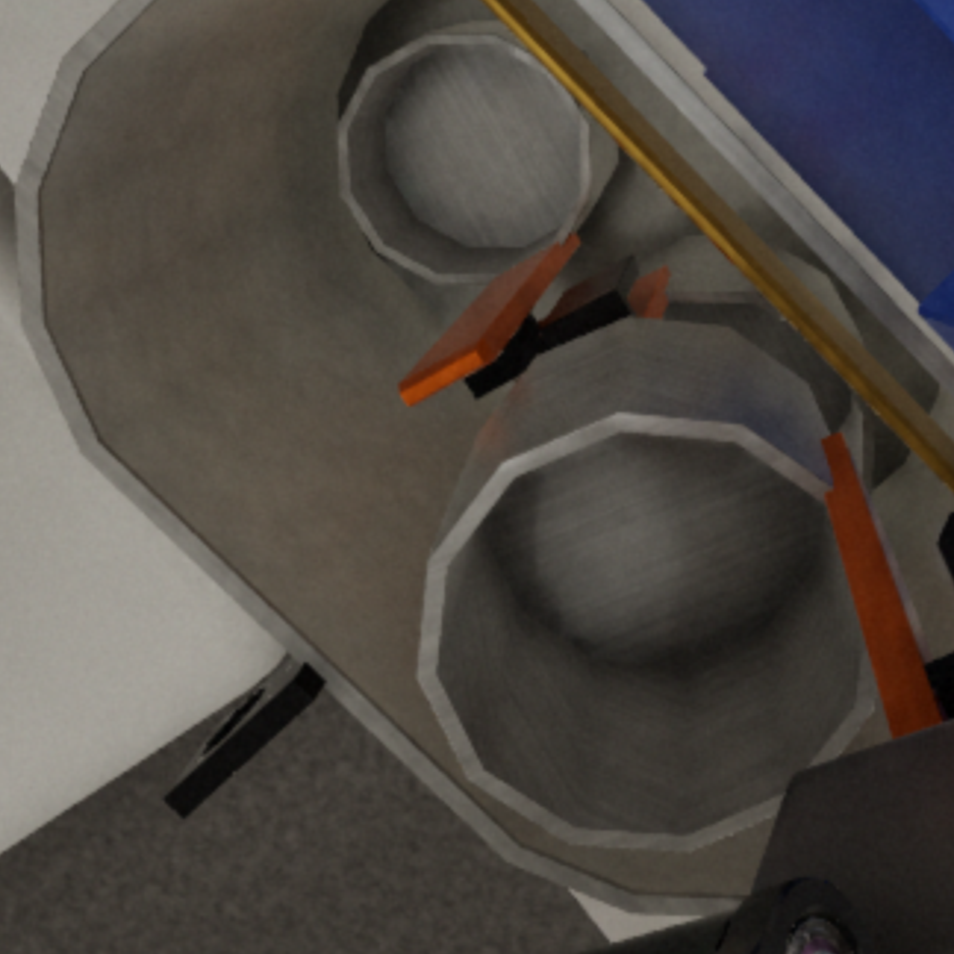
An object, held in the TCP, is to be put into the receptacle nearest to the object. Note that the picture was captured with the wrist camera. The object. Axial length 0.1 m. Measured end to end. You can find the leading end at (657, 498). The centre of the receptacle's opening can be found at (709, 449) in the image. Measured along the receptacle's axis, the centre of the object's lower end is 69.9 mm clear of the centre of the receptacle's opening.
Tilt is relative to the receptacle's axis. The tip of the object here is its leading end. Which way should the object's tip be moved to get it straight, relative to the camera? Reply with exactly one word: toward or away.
toward
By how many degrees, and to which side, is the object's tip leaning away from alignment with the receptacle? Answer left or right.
5.1 degrees, left
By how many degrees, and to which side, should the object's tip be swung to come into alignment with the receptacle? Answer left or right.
5.1 degrees, right
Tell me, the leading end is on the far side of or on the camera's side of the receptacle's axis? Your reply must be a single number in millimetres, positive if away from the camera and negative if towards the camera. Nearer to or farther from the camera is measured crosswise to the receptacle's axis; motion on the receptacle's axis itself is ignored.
-19.5
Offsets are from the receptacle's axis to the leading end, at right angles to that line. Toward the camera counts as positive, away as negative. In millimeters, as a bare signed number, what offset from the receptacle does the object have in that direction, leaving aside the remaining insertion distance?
19.5
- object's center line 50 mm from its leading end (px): (652, 714)
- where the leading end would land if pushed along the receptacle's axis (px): (698, 339)
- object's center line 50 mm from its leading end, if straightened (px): (601, 720)
